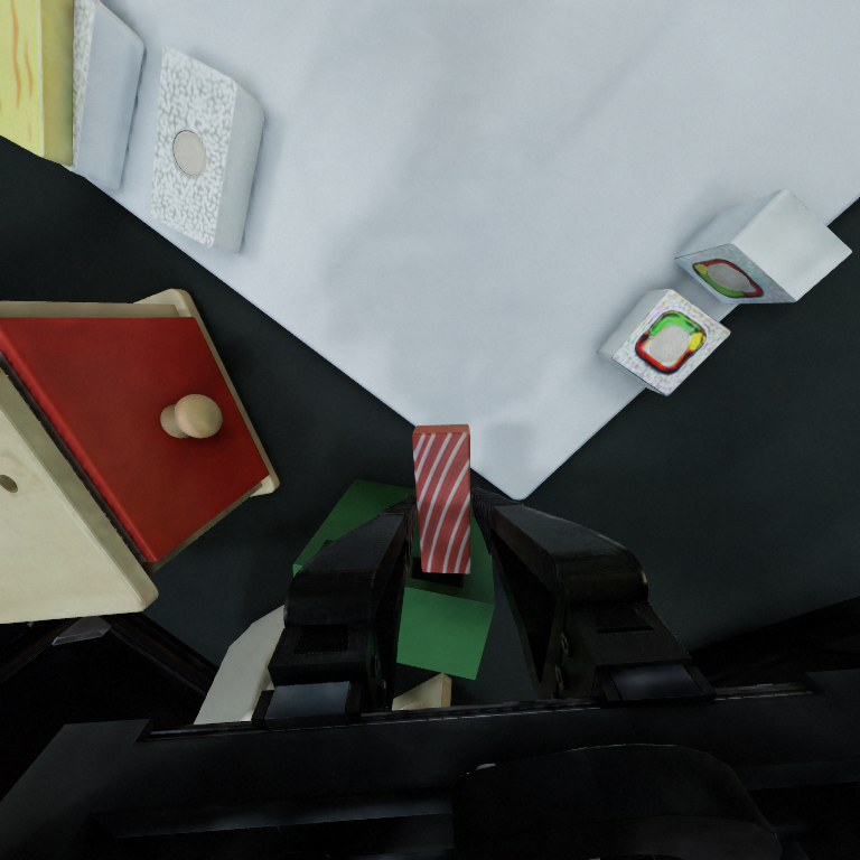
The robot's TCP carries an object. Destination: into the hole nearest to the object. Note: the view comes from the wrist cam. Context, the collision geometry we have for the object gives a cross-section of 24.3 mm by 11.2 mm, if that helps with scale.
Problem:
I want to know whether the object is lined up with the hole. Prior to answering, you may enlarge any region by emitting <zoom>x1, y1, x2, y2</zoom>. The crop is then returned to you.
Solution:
<zoom>330, 330, 610, 610</zoom>
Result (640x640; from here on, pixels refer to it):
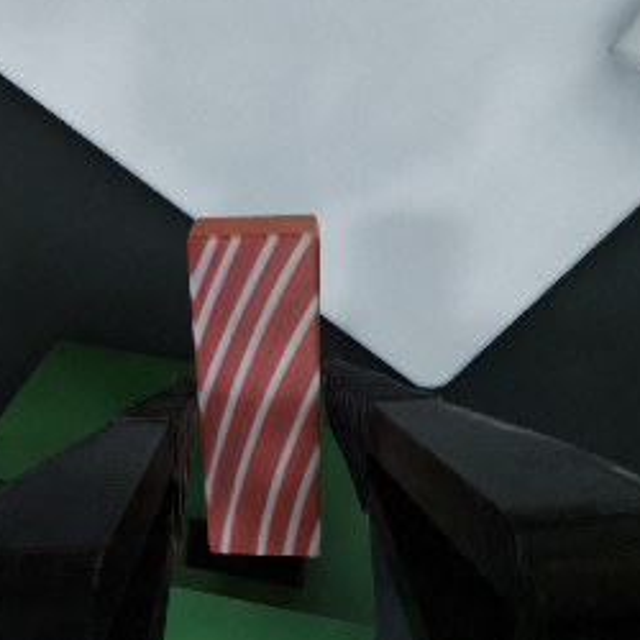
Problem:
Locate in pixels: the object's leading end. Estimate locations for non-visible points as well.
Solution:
[265, 537]
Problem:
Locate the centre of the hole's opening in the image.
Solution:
[244, 551]
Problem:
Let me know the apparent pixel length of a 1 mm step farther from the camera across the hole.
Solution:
3.5
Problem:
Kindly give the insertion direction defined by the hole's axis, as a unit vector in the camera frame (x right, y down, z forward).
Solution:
[-0.11, 0.92, 0.37]
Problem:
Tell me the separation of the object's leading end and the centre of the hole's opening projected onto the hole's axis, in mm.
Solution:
5
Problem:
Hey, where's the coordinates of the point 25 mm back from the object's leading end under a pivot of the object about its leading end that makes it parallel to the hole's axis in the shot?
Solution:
[281, 447]
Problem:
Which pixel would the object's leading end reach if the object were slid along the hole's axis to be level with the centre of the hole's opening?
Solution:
[262, 554]
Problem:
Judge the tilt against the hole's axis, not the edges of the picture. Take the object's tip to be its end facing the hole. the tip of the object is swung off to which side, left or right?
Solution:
right
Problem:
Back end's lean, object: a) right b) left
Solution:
b
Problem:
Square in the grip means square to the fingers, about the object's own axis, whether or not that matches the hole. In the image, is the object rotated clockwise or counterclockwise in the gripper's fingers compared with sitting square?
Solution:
clockwise
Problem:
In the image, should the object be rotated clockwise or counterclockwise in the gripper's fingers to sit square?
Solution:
counterclockwise
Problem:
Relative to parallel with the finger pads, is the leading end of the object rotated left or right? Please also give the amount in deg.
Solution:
0.3° right
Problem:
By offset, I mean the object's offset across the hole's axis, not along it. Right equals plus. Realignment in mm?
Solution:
-4 mm
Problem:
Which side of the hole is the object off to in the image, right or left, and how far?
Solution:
Right, 4 mm
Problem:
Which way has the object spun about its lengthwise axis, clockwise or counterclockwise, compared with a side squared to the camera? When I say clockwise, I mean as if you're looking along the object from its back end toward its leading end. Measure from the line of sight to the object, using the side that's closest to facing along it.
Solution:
clockwise
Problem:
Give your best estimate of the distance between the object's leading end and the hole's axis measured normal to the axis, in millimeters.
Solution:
4
